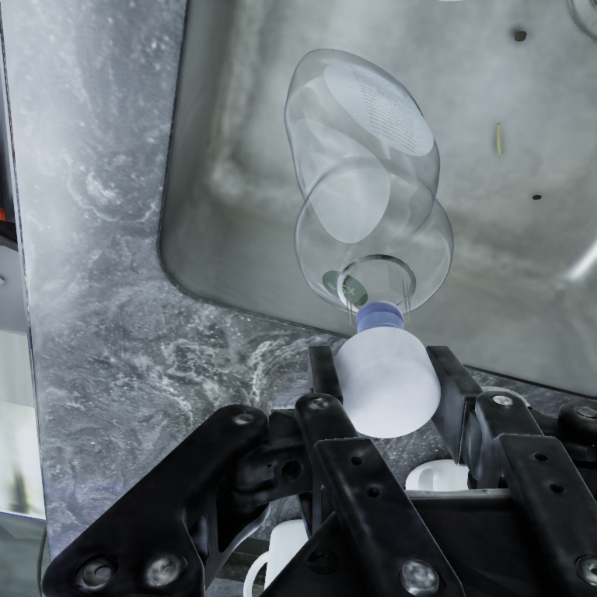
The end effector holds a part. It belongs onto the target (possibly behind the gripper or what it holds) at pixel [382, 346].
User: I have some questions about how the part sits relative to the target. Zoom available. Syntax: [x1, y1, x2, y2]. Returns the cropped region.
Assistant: [270, 260, 460, 450]
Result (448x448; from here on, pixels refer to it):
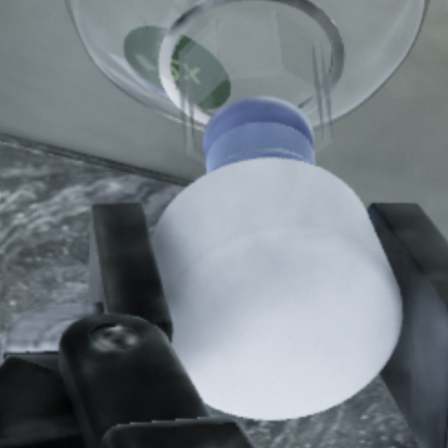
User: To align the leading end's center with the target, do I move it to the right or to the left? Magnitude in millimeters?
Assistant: right, 1.3 mm
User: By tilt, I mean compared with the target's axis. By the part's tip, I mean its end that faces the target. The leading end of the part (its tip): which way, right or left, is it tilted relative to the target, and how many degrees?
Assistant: Left, 7°
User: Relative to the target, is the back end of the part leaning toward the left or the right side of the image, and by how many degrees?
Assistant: Toward the right side, 7 degrees
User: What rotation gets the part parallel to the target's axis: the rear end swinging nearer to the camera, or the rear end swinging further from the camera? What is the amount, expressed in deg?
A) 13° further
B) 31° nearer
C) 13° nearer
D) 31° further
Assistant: A
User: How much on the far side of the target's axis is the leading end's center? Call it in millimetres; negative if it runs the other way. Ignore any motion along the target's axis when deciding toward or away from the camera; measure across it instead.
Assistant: -3.8
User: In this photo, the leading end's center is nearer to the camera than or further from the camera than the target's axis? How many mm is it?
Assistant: nearer, 3.8 mm
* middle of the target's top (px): (264, 204)
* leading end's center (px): (260, 253)
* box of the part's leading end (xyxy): [148, 157, 372, 341]
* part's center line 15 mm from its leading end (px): (280, 320)
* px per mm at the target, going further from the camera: 4.5
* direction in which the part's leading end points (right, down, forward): [-0.03, -0.46, 0.89]
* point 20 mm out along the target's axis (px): (274, 309)
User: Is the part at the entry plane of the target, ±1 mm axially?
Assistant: no
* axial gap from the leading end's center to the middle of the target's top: 12.9 mm
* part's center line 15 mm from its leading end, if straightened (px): (267, 339)
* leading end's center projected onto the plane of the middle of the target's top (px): (254, 187)
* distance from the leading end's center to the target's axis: 4.0 mm
